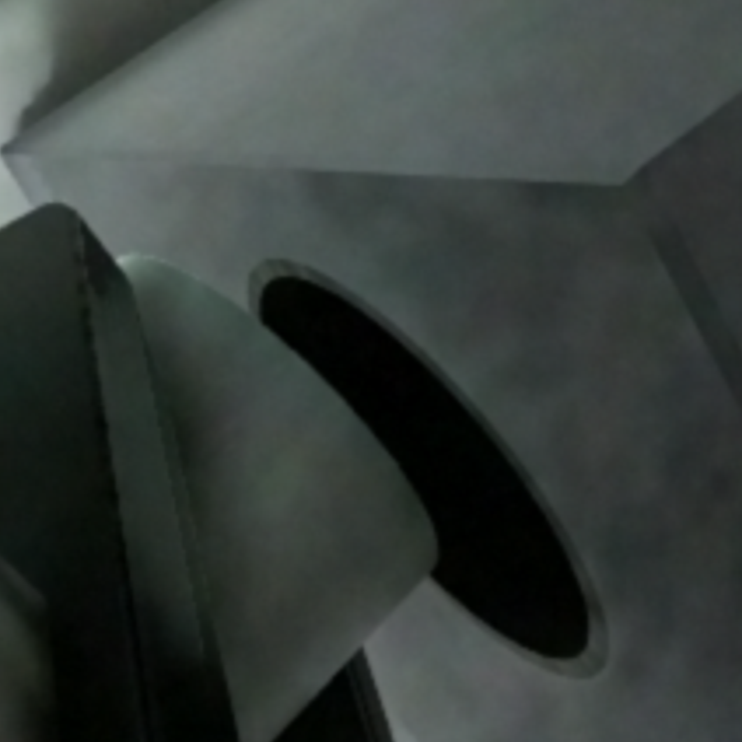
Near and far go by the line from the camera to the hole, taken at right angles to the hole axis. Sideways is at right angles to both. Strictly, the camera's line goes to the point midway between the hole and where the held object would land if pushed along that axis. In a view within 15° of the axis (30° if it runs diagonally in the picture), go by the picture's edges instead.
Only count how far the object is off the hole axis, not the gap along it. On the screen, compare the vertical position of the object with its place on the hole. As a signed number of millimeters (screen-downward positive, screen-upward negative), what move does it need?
+6.6 mm

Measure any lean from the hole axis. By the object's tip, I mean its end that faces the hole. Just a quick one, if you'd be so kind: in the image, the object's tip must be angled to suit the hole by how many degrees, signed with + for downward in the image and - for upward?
+8°

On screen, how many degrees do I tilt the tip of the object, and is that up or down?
8°, down

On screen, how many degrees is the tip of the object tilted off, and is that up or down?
8°, up
